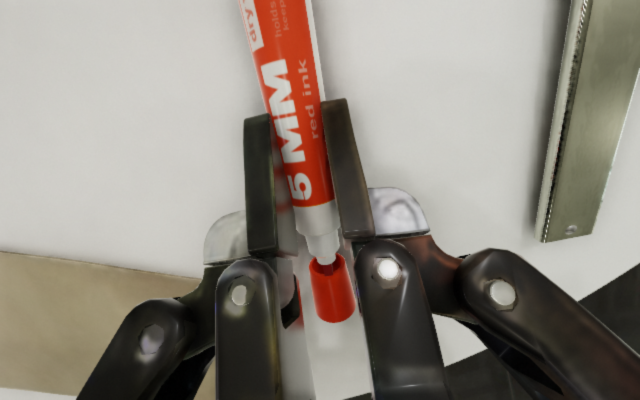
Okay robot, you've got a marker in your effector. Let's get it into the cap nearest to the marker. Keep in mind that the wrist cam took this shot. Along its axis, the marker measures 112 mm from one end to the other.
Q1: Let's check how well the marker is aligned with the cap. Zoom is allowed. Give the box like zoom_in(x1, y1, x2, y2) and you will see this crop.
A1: zoom_in(250, 180, 400, 330)
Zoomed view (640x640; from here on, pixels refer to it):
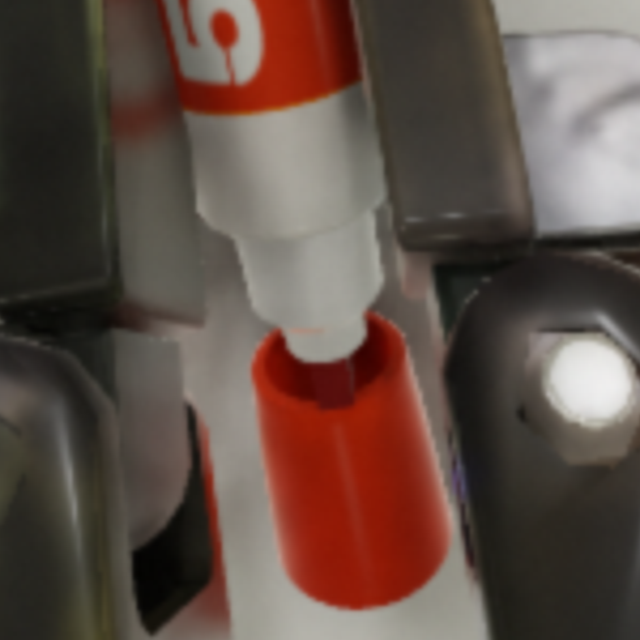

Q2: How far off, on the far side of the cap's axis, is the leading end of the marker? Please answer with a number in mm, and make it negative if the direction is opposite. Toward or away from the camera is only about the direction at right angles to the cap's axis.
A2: -6.4

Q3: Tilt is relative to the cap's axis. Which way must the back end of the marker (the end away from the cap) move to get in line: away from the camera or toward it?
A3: Toward it

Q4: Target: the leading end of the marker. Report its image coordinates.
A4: [337, 397]

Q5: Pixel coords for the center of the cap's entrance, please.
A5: [327, 354]

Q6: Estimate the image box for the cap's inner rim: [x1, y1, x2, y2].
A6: [264, 314, 390, 400]

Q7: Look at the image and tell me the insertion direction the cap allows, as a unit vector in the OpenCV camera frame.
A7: [0.18, 0.90, 0.41]

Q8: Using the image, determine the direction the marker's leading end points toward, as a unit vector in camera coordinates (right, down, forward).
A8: [0.18, 0.92, 0.36]

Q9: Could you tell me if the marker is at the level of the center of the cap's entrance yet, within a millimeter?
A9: yes

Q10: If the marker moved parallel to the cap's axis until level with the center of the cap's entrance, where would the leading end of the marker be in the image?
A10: [337, 400]

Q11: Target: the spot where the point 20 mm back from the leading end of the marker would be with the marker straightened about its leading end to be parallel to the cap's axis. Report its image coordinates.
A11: [296, 204]
